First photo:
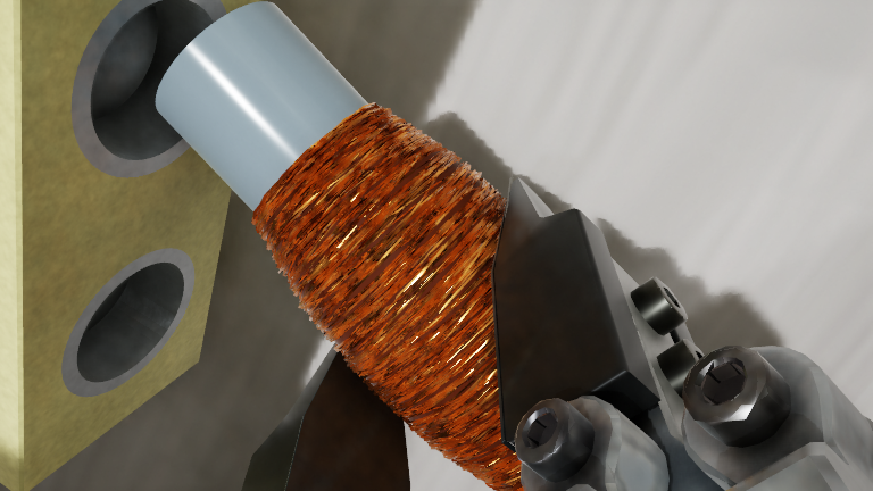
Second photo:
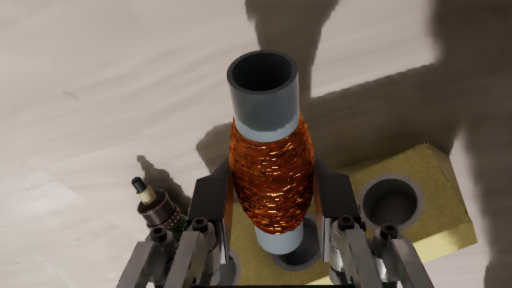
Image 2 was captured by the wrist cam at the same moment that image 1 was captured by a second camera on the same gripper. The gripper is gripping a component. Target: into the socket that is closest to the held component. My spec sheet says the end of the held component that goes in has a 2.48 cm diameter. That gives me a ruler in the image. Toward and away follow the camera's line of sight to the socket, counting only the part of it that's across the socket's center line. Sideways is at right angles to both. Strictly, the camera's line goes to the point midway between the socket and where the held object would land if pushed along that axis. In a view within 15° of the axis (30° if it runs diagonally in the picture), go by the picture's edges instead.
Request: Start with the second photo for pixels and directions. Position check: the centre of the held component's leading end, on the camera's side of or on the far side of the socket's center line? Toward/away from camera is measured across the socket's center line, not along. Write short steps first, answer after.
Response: The second photo: leading end at [279, 233], socket at [297, 240]
The first photo: leading end at [220, 61], socket at [161, 83]
Let g be the gap along the axis, d the offset away from the second photo's camera, and s the offset downward in the second photo
s ≈ 3.4 mm
In the second photo it looks 9.3 mm out along the axis: 0.53 g + 0.85 d - 0.01 s = 9.3
In the first photo it looks 5.9 mm out along the axis: 0.8 g + 0.31 d - 0.52 s = 5.9
Solving: g = 7.0 mm, d = 6.6 mm
=> Far side
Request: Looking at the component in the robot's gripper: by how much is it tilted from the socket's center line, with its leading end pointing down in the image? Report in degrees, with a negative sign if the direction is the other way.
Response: 20
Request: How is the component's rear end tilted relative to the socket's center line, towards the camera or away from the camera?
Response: Towards
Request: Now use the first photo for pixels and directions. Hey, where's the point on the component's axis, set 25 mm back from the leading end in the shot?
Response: [330, 178]
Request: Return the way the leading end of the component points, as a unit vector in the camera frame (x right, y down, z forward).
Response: [-0.68, -0.73, -0.04]
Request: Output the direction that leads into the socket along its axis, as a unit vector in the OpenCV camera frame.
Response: [-0.86, -0.47, 0.19]
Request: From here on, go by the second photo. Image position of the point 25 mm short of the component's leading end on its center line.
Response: [277, 206]
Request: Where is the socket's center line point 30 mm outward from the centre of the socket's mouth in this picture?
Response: [272, 217]
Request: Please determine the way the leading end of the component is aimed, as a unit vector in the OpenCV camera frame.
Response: [0.09, 0.67, 0.74]
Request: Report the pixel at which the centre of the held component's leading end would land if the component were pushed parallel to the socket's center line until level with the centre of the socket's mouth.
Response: [285, 238]
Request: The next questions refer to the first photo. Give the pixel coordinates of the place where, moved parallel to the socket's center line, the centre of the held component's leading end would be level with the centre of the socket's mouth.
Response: [184, 42]
